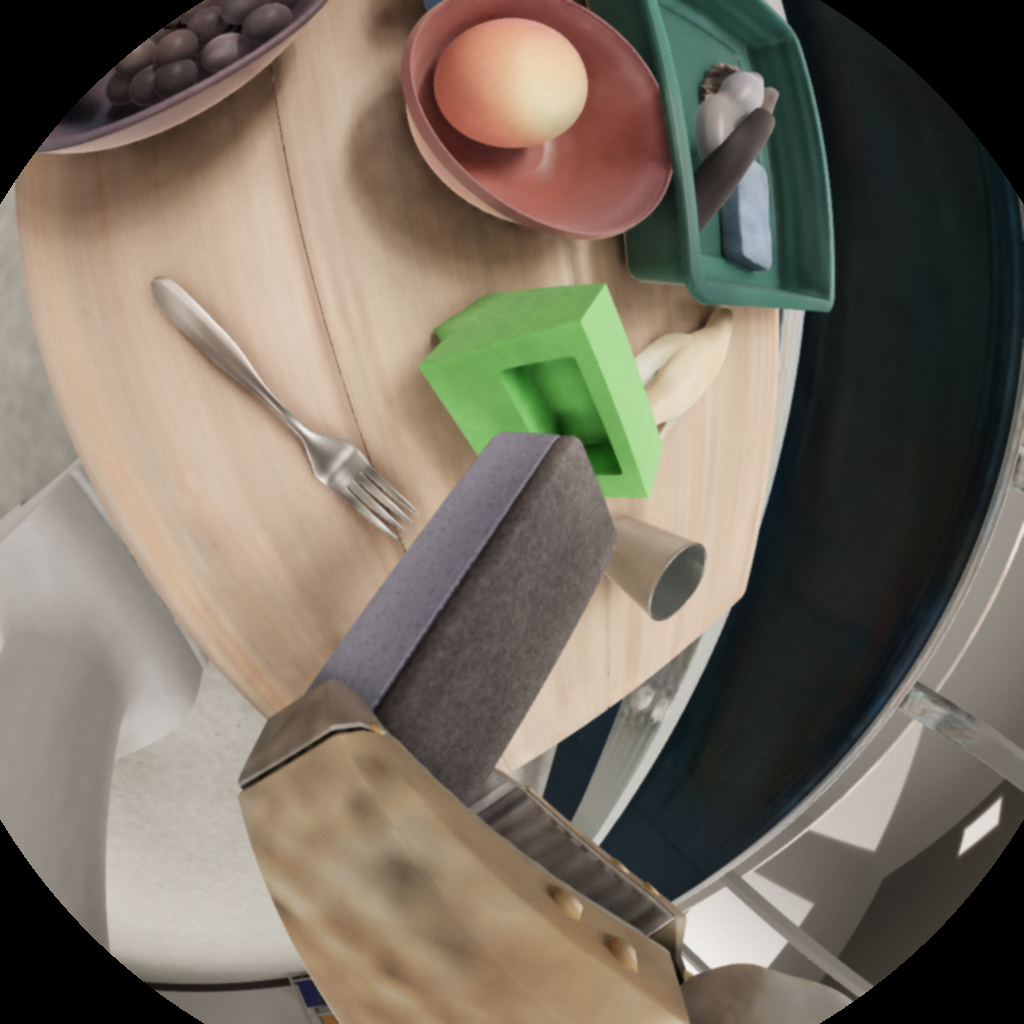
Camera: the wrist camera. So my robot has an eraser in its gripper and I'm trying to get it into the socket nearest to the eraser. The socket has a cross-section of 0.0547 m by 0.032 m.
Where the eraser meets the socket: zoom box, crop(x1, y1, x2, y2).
crop(230, 140, 830, 740)
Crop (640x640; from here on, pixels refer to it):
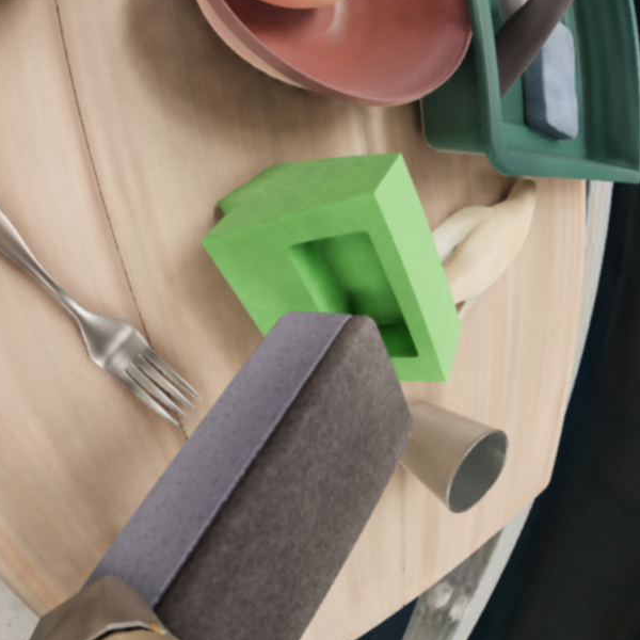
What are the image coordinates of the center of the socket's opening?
(355, 303)
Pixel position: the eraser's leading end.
(358, 368)
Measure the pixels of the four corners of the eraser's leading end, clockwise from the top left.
(292, 308), (376, 312), (416, 423), (346, 409)
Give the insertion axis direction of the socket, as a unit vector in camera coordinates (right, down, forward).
[0.40, -0.76, 0.51]
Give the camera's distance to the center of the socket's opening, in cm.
15.6 cm
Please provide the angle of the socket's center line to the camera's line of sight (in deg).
45
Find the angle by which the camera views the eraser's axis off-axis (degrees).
57
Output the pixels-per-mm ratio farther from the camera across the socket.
2.0
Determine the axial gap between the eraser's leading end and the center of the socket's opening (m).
0.0275
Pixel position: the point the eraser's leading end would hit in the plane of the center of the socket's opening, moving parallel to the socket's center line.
(384, 311)
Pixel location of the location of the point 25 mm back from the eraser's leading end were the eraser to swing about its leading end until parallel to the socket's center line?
(328, 434)
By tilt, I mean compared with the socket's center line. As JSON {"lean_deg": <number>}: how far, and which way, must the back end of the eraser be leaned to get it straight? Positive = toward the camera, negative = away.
{"lean_deg": 5}
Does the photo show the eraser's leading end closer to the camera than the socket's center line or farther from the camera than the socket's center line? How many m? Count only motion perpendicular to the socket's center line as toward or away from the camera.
0.0025 m closer
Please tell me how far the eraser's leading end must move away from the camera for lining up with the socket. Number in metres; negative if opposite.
0.0025
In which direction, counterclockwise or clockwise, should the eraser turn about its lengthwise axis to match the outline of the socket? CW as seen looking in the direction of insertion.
Counterclockwise
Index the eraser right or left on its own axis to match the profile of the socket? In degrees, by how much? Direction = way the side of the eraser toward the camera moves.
4 degrees left
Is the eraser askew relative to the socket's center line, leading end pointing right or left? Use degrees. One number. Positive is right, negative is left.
5
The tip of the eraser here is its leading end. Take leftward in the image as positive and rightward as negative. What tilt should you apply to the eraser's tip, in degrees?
5°
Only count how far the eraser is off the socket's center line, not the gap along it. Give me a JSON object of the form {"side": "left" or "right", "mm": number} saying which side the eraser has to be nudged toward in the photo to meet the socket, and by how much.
{"side": "left", "mm": 10.6}
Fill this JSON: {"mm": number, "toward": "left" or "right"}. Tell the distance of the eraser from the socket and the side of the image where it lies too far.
{"mm": 10.6, "toward": "right"}
